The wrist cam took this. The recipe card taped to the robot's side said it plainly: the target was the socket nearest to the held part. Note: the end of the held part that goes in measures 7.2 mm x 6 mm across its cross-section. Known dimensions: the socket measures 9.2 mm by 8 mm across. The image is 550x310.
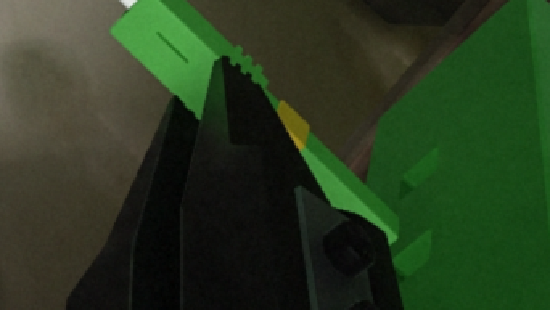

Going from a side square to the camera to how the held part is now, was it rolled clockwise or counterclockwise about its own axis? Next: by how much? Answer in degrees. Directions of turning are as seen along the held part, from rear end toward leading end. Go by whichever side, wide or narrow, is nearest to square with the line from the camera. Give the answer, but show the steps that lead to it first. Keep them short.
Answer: Across its leading end, its midline runs from (365, 257) to (400, 228)
Square to the camera, that would run from (365, 261) to (399, 224)
So it's rolled about 23° clockwise
So: clockwise, 23°

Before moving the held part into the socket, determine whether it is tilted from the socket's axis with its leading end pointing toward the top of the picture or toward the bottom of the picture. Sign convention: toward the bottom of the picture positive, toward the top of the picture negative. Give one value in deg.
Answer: 3

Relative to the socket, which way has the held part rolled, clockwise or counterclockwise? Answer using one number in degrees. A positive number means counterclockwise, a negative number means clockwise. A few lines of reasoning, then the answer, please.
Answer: Across its leading end, its midline runs from (365, 257) to (400, 228)
Matched to the socket, that would run from (365, 255) to (400, 229)
So it's rolled about 6° counterclockwise
So: 6

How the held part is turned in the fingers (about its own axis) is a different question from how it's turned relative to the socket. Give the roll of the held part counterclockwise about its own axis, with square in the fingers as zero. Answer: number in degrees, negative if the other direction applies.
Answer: 3

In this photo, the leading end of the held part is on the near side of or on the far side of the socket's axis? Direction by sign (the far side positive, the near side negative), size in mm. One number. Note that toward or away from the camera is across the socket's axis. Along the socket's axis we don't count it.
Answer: 2.1

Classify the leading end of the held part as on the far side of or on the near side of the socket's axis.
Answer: far side
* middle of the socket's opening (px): (408, 260)
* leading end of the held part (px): (382, 242)
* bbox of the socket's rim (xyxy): [384, 226, 432, 295]
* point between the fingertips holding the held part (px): (214, 72)
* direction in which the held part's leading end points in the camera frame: [0.71, 0.70, 0.07]
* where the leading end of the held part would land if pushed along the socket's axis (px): (402, 259)
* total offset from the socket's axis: 2.2 mm
